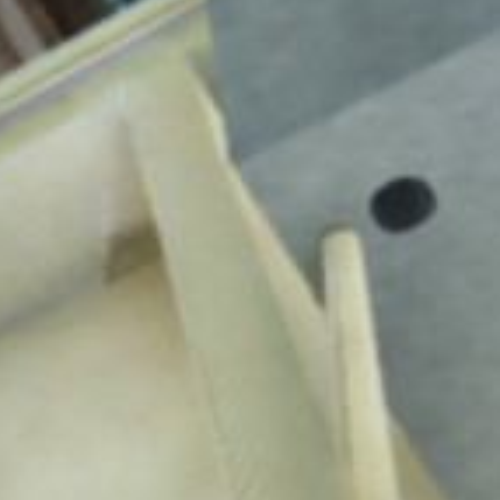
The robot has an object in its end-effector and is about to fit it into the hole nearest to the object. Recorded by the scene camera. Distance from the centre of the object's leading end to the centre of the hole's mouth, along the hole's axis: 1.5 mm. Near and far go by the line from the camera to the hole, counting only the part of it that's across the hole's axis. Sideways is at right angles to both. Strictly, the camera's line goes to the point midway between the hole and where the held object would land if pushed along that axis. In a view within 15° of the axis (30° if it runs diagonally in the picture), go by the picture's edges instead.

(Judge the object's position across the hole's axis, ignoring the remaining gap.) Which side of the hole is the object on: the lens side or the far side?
the far side

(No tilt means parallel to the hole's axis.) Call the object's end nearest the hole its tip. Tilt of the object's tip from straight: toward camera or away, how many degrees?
Toward, 11°

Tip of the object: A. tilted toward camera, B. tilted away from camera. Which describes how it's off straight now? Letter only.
A

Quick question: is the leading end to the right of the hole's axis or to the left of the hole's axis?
left

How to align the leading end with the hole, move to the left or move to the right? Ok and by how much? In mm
right, 5.5 mm

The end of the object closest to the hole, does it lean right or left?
It leans right.

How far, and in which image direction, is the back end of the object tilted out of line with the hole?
7° to the left
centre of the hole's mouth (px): (402, 205)
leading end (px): (341, 242)
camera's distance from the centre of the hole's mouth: 9.6 cm
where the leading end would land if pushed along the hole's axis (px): (338, 232)
